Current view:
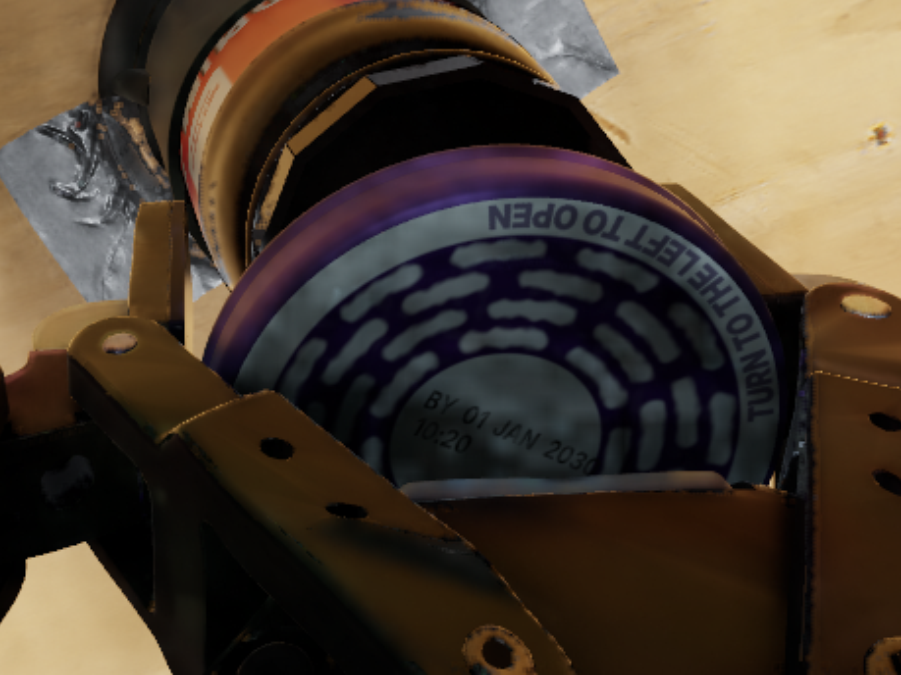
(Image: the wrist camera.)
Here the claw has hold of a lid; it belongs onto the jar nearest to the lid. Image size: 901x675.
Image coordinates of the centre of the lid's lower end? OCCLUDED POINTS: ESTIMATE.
(475, 403)
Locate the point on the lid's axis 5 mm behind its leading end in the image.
(488, 430)
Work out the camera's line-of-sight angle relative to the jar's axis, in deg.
29
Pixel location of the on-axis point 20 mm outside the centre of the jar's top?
(507, 315)
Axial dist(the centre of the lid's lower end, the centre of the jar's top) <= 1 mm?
No
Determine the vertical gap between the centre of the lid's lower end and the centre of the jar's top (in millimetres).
34.7
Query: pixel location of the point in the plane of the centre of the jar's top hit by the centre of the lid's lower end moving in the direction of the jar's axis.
(393, 288)
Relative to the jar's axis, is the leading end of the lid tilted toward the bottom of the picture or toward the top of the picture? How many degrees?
6 deg up
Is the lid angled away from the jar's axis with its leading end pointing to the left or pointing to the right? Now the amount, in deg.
4 deg right
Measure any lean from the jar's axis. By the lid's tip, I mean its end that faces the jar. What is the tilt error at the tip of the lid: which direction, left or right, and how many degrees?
Right, 4°
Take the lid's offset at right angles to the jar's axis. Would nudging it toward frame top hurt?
No
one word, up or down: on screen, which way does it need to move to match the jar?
up
